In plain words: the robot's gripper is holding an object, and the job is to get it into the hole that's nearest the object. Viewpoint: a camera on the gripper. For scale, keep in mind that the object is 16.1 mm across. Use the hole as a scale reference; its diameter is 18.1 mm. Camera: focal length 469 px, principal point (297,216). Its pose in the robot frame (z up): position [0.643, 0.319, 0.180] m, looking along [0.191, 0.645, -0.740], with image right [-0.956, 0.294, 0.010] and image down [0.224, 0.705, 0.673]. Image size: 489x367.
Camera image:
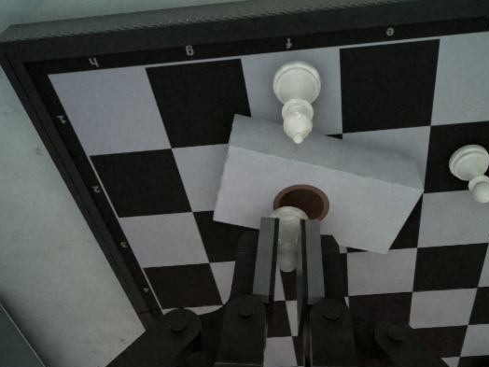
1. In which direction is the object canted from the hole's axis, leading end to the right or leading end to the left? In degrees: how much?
1 deg right
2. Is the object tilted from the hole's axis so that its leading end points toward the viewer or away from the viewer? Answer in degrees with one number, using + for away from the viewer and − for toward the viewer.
1
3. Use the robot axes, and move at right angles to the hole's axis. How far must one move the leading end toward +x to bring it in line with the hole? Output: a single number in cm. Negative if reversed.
-0.6
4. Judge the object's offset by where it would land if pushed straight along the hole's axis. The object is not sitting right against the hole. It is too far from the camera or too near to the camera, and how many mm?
Too far from the camera, by 5 mm.
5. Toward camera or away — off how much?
5 mm away from the camera.
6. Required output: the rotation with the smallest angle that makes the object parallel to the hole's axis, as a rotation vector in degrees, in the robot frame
[-1, -1, 0]
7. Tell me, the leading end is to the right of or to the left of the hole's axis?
Left
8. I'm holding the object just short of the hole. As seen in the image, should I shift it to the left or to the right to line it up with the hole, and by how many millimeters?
To the right, 5 mm
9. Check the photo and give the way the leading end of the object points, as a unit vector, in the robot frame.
[-0.02, 0.01, -1.00]
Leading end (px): (288,220)
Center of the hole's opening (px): (301,206)
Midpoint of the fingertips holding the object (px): (287,249)
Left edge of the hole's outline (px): (278,206)
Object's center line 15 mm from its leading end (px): (287,247)
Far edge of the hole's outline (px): (301,223)
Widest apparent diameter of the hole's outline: 46 px
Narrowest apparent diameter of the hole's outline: 34 px
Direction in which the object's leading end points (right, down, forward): [0.01, -0.67, 0.75]
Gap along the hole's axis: 0.2 cm
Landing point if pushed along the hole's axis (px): (288,216)
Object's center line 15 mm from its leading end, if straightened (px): (288,247)
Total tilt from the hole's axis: 1 deg
